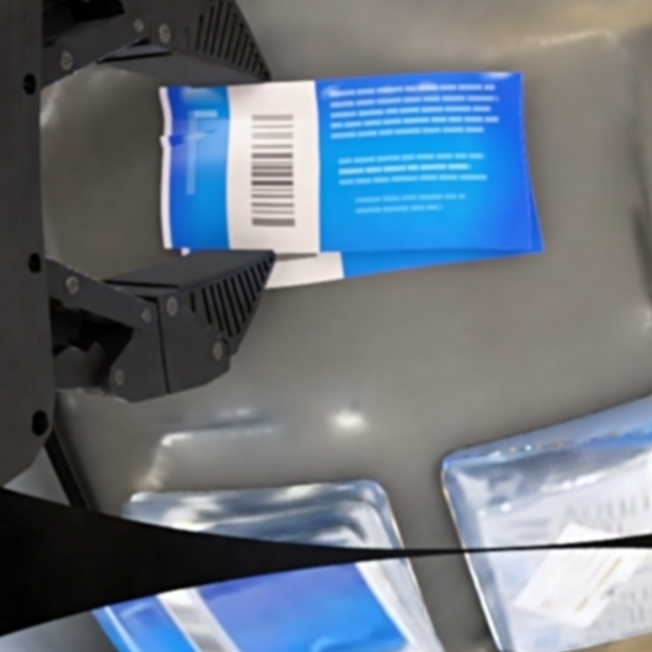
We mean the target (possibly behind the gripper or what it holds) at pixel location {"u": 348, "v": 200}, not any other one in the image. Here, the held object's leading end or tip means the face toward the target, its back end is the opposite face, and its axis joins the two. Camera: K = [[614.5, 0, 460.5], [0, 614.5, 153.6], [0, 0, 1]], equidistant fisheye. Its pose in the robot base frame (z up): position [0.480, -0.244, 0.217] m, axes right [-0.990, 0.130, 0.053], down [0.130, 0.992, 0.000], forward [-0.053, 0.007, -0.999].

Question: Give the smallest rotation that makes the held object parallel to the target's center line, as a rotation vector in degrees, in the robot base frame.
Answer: [-1, -4, 0]
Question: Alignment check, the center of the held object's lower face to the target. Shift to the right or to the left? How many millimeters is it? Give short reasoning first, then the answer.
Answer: Leading end at (332, 176), target at (348, 200)
Gap along the axis ≈ 4.3 mm
Pushed straight on, it lands at (334, 175)
Its miss has a component of 13.8 px to the left
Scale that way ≈ 2.95 px/mm
Offset = 13.8 / 2.95 = 4.7 mm
Answer: 4.7 mm right
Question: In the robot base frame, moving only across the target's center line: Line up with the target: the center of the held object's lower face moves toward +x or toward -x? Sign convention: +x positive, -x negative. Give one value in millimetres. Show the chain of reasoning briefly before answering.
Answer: Move to the right ≈ 4.7 mm, along [-0.99, 0.13, 0.00]
Move toward the bottom of the picture ≈ 8.1 mm, along [0.13, 0.99, 0.00]
x: 4.7 × -0.99 + 8.1 × 0.13 = -3.6 mm
Answer: -3.6
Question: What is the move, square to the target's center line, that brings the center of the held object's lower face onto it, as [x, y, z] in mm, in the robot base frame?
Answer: [-3.6, 8.6, 0.0]
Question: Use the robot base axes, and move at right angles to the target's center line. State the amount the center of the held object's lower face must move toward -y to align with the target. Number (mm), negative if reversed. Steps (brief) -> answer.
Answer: Move to the right ≈ 4.7 mm, along [-0.99, 0.13, 0.00]
Move toward the bottom of the picture ≈ 8.1 mm, along [0.13, 0.99, 0.00]
y: 4.7 × 0.13 + 8.1 × 0.99 = 8.6 mm
Answer: -8.6
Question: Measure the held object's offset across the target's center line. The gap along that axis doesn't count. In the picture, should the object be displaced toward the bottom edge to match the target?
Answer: Yes
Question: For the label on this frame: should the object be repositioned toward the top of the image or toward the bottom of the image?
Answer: Bottom
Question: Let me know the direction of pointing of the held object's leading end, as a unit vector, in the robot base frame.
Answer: [-0.08, 0.01, -1.00]
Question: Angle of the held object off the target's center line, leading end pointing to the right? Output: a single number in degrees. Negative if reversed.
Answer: 5
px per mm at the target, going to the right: 3.0
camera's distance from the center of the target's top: 20.6 cm
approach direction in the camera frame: [-0.05, 0.00, 1.00]
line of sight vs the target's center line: 9°
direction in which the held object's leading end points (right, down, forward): [0.03, 0.00, 1.00]
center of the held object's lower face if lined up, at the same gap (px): (346, 201)
